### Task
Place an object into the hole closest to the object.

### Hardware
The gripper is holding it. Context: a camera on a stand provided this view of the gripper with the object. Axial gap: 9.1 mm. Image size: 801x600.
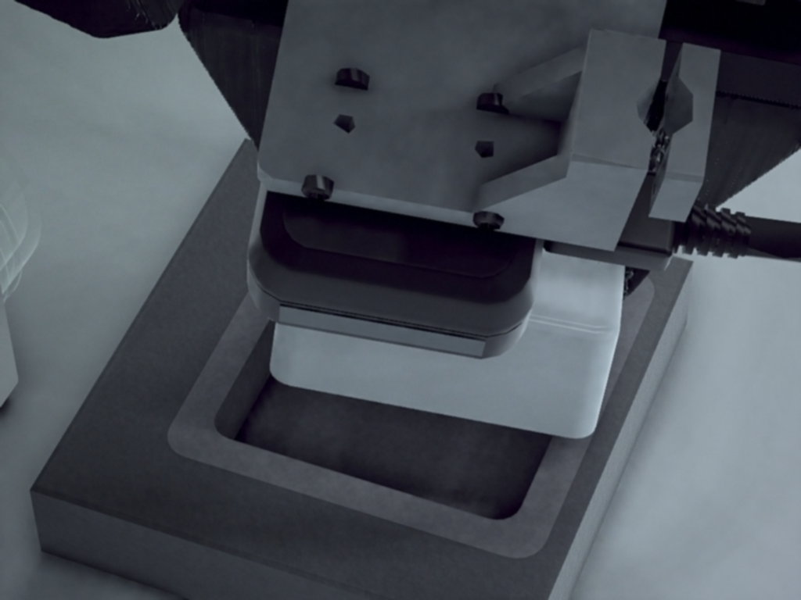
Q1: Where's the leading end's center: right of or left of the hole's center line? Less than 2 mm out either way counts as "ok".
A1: Right

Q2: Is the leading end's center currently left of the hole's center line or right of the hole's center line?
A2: Right

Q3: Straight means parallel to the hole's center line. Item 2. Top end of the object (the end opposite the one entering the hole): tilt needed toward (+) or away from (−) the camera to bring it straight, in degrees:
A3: 10°

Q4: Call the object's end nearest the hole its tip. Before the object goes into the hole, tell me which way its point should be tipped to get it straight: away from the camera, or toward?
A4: Away

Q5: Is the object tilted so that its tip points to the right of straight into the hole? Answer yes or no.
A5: no

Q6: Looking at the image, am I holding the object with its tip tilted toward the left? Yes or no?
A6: Yes

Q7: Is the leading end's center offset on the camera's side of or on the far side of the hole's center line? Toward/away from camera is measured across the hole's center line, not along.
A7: Far side

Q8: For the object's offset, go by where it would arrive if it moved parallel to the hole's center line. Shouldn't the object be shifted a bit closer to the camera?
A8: Yes

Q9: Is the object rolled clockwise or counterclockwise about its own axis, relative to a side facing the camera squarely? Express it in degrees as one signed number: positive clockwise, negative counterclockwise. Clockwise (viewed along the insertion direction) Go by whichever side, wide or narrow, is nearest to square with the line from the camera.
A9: -1

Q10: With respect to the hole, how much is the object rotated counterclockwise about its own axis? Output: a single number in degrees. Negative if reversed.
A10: 14

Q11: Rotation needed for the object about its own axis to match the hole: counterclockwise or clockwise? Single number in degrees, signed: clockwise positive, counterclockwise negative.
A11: 14

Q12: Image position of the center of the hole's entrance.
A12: (416,360)

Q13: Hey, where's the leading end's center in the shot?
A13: (447,312)

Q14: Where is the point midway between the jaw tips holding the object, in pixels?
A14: (459,247)

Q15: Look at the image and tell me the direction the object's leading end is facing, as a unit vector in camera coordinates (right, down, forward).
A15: [-0.14, 0.78, 0.61]

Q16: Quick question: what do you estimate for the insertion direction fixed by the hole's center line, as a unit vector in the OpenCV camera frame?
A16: [0.01, 0.66, 0.75]

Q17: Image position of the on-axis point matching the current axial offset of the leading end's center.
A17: (416,329)

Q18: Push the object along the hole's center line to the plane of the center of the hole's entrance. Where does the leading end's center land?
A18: (447,343)
